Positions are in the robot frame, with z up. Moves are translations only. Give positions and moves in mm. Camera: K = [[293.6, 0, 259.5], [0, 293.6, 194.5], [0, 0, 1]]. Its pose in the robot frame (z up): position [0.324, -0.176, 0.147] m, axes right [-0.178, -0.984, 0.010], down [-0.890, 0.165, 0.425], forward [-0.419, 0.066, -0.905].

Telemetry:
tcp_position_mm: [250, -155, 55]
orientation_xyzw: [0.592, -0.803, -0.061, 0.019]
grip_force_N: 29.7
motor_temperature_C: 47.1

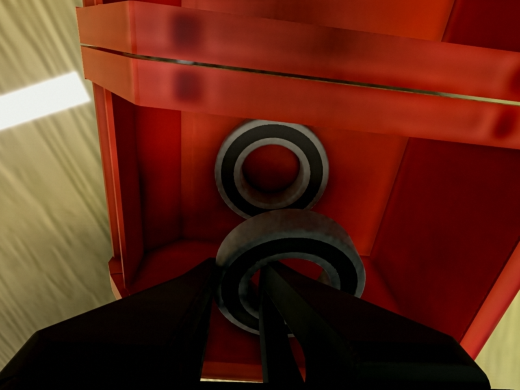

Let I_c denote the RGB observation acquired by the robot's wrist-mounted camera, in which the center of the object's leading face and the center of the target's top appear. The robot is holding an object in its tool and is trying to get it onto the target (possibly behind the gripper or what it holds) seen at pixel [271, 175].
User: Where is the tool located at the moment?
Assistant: [250, -155, 55]
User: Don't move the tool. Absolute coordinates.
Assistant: [250, -155, 55]
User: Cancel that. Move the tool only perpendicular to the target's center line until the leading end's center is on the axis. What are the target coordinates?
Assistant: [274, -155, 55]
